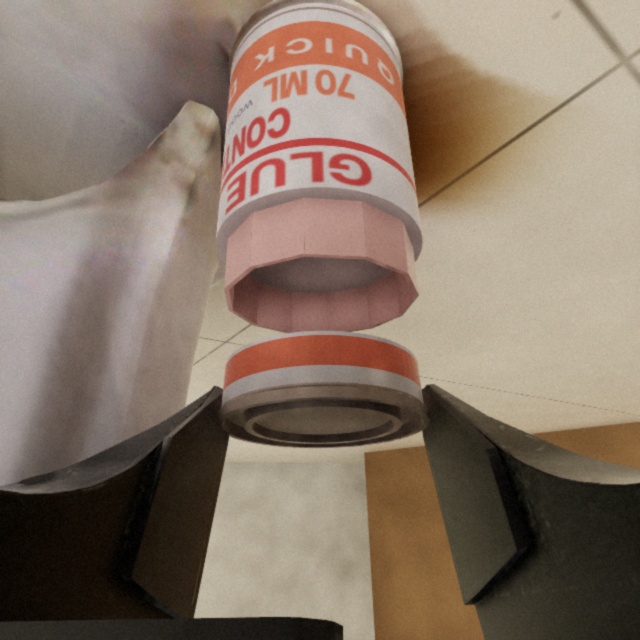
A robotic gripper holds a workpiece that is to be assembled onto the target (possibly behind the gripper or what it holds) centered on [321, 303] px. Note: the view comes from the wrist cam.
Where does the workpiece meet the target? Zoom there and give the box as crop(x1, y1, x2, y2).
crop(90, 160, 470, 540)
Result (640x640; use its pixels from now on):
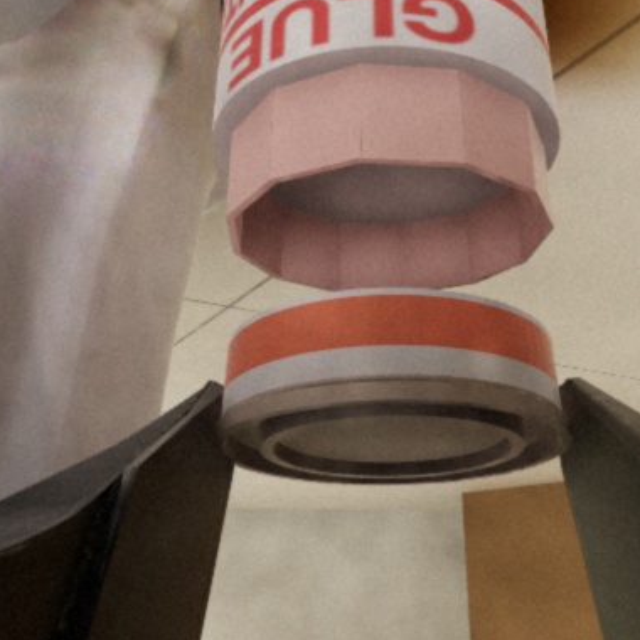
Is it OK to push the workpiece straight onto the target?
Not yet. Swing the workpiece's tail end 6° farther from the camera, pivoting on its leading end. Move the workpiece 23.9 mm closer to the camera. Then push it straight on.
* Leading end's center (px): [391, 357]
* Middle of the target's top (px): [389, 241]
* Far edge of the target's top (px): [390, 295]
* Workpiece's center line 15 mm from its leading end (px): [392, 427]
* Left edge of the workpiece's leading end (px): [230, 361]
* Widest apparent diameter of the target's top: 325 px
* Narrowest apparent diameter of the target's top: 136 px
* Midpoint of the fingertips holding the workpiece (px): [391, 376]
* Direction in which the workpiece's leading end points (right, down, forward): [-0.02, -0.88, 0.47]
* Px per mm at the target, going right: 5.2
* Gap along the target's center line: 16.5 mm
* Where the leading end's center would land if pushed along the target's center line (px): [389, 285]
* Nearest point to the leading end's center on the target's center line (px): [391, 324]
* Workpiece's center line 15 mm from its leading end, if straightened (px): [392, 428]
